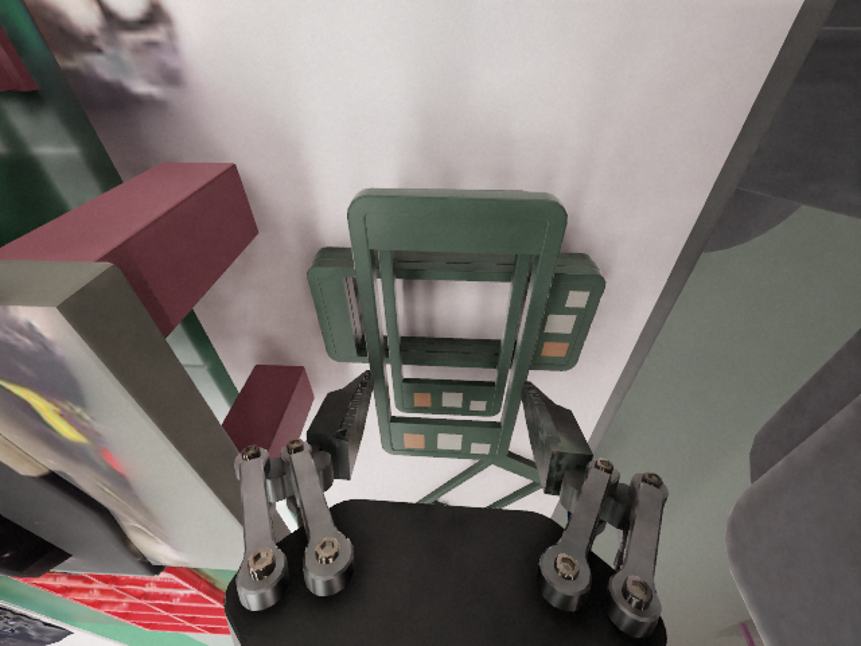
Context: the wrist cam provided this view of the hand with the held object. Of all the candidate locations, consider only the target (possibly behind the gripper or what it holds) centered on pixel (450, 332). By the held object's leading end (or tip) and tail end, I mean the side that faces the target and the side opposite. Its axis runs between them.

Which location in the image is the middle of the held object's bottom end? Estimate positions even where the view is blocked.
[448, 357]

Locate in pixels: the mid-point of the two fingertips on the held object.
[447, 375]

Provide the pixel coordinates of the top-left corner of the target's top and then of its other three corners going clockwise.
[370, 192], [545, 195], [500, 418], [394, 413]

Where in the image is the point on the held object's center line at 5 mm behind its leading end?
[448, 364]

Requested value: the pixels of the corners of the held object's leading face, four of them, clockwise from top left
[347, 187], [569, 192], [504, 451], [384, 444]

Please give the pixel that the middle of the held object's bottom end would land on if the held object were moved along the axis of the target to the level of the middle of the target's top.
[449, 312]

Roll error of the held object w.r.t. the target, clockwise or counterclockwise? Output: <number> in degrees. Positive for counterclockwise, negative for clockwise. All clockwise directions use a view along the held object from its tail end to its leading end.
0

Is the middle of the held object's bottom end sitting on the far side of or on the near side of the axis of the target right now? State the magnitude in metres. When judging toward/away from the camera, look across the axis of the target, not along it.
0.0153 m to the near side

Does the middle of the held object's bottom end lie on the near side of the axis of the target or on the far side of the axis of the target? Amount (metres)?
0.0153 m to the near side

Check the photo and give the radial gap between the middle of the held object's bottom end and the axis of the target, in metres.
0.0153

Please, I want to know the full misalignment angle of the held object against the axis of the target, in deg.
1
